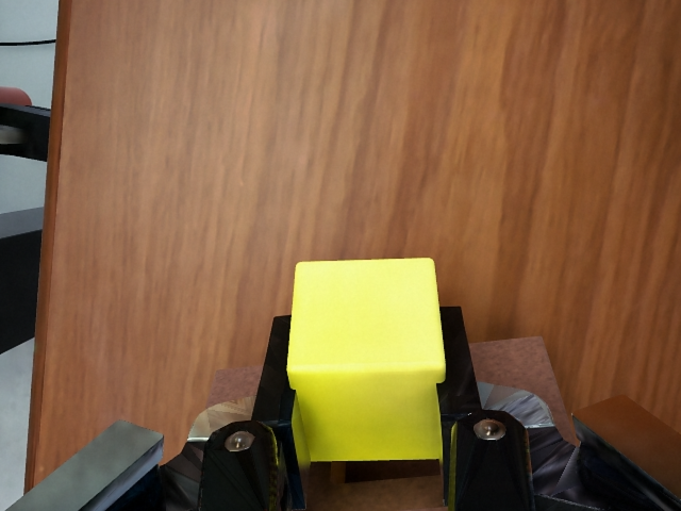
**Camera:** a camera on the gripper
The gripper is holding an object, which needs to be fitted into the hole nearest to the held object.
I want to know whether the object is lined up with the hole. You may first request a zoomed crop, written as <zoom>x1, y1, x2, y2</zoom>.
<zoom>220, 171, 560, 511</zoom>
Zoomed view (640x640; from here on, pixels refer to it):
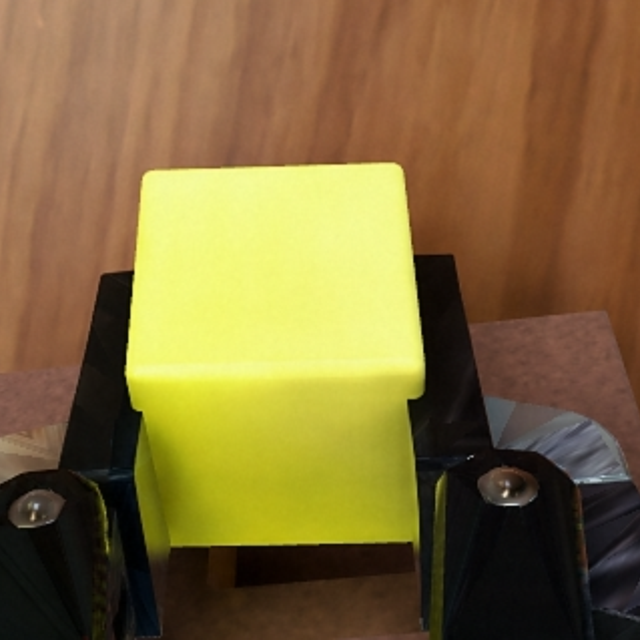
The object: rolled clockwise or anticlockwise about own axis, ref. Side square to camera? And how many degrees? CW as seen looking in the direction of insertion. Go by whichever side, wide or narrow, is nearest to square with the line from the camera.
clockwise, 2°
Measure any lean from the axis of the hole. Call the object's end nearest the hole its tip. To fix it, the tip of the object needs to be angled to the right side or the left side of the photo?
It needs to be angled to the right side.
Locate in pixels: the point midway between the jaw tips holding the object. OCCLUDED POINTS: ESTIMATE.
(281, 330)
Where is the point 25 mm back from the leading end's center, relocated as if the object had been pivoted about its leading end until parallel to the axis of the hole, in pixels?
(252, 261)
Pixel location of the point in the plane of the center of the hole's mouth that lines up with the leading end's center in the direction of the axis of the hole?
(302, 518)
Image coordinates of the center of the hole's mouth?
(335, 476)
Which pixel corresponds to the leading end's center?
(287, 436)
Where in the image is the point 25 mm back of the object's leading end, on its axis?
(278, 286)
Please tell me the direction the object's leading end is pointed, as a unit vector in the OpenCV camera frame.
[0.06, 0.76, 0.65]
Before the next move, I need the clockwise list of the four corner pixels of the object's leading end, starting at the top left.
(170, 342), (402, 336), (423, 547), (154, 551)
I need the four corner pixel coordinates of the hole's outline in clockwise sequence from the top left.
(217, 401), (451, 378), (479, 567), (203, 590)
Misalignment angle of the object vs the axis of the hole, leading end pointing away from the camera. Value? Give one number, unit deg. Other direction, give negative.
11
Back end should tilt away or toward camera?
away
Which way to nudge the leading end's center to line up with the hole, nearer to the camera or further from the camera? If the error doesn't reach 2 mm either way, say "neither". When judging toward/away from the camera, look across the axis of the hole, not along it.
further
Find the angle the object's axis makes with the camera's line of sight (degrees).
38°
